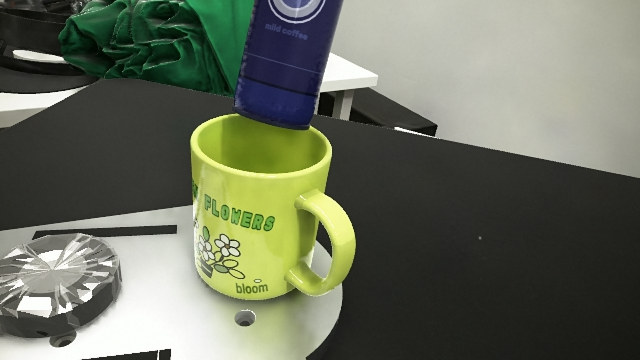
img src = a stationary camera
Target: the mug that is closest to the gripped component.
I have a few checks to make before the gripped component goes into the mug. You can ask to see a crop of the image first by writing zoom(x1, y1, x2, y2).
zoom(150, 0, 460, 310)
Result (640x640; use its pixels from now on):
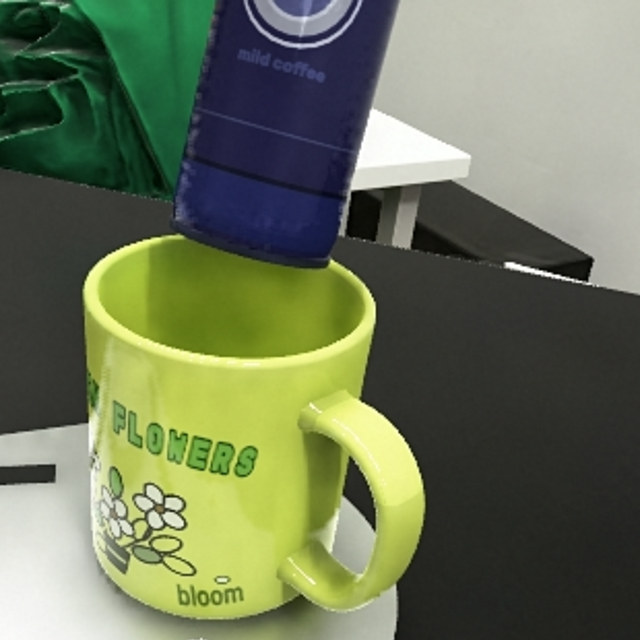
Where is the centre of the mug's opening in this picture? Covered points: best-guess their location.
[234, 289]
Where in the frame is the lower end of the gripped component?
[249, 244]
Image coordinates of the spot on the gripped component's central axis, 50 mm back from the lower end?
[289, 78]
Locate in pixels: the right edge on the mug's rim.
[365, 301]
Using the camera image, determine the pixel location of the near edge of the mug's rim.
[227, 356]
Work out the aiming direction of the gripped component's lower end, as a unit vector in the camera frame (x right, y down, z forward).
[-0.26, 0.93, 0.26]
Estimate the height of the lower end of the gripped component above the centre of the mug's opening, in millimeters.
8.6 mm
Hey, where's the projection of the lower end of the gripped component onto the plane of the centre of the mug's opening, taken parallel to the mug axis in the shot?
[247, 270]
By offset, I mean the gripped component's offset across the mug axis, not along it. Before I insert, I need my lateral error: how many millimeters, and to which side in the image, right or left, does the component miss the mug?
3.6 mm, right
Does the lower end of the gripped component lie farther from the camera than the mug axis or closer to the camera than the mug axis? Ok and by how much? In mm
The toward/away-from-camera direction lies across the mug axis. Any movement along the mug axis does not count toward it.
farther, 13.8 mm
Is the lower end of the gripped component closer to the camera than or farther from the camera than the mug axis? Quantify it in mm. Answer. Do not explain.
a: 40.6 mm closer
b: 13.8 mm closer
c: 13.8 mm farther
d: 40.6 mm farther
c
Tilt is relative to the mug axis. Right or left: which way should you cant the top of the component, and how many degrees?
Left, 8.8 degrees
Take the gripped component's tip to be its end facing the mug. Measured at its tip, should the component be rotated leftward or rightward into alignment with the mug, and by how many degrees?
Rightward, 8.8°
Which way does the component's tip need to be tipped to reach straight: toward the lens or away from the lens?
Away from the lens, by 14.6°.
